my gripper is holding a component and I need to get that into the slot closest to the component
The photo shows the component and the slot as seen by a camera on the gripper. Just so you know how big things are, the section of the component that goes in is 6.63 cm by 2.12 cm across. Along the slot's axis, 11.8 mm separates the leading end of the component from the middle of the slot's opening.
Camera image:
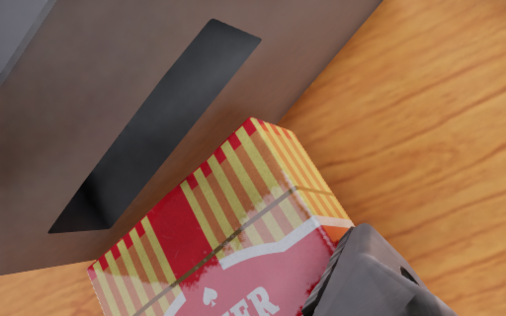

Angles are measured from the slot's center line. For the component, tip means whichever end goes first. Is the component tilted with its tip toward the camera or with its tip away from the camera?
It's tilted 4° with its tip away from the camera.
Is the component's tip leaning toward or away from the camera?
It's leaning away from the camera.
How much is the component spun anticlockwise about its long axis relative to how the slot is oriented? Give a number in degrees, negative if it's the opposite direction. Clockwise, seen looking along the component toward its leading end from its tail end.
-1
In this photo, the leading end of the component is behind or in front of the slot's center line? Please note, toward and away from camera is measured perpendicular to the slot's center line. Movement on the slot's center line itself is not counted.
Behind
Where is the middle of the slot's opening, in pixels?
(152,137)
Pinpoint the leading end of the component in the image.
(185,200)
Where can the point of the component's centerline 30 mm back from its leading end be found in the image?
(235,296)
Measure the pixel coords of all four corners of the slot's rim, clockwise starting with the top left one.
(209,15), (262,39), (110,228), (42,235)
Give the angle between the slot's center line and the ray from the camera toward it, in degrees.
61°
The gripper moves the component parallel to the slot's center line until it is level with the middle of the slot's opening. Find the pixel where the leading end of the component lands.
(160,170)
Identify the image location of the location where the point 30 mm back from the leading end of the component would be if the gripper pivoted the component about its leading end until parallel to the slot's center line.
(254,286)
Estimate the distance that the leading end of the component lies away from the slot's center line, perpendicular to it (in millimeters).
17.9 mm
